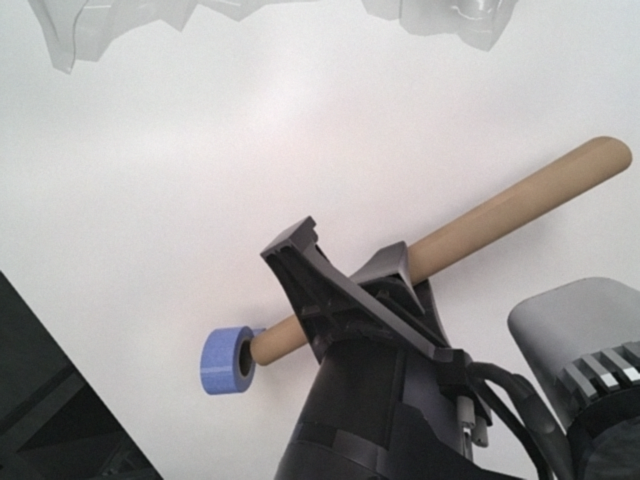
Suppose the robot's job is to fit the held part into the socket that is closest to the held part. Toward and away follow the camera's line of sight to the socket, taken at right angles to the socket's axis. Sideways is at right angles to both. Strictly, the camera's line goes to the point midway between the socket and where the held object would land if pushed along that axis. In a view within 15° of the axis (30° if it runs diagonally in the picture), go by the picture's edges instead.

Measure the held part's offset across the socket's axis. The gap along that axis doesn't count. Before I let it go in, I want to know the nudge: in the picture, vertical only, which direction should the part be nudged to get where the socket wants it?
Down
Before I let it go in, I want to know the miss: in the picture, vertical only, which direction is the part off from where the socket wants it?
Up
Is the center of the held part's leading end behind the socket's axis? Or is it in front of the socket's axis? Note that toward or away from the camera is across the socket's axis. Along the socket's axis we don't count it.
behind
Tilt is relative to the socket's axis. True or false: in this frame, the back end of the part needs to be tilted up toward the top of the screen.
False
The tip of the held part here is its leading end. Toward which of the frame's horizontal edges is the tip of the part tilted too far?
Toward the bottom edge
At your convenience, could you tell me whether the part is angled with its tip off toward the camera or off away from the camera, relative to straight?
Away
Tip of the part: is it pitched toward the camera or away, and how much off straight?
Away, 20°
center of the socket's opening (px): (246, 357)
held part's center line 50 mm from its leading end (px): (306, 325)
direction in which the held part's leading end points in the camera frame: [-0.82, 0.53, 0.22]
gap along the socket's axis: 5 mm
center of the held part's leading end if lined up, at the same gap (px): (252, 356)
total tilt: 28°
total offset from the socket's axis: 16 mm
